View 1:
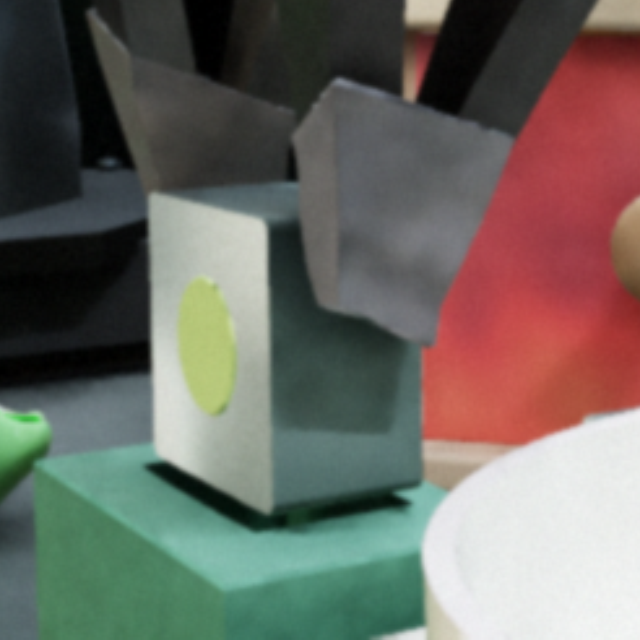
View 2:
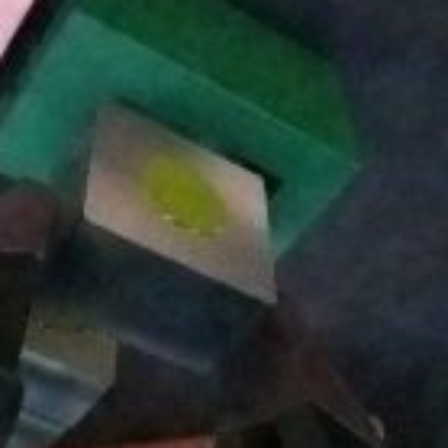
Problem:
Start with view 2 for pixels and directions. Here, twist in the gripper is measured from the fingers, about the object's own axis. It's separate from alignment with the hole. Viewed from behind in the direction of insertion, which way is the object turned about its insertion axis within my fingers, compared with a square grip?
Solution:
Anticlockwise
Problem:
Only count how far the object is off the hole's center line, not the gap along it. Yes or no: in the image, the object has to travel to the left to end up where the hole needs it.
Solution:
No
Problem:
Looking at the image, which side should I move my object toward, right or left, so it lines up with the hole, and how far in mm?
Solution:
Right, 3.9 mm
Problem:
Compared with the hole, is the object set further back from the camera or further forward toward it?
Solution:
Further forward
